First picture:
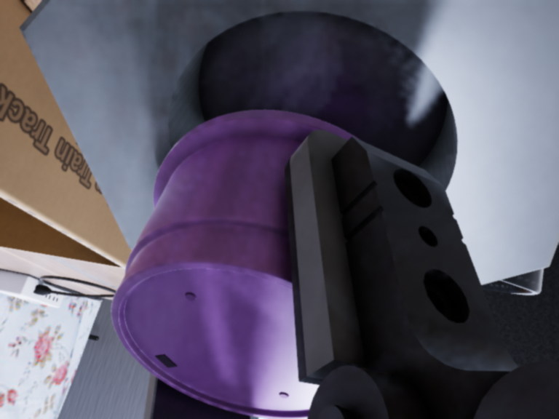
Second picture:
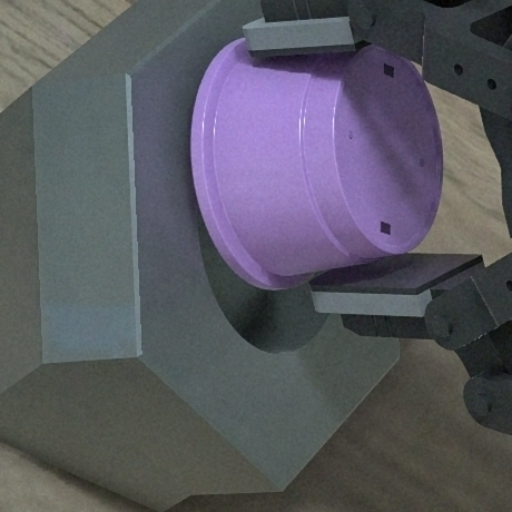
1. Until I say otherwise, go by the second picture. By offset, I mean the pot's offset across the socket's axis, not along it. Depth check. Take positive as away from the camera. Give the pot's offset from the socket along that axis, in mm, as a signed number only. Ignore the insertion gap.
-7.9
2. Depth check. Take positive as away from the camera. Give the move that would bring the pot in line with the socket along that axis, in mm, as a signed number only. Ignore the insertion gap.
+7.9
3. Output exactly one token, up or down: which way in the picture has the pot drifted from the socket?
up
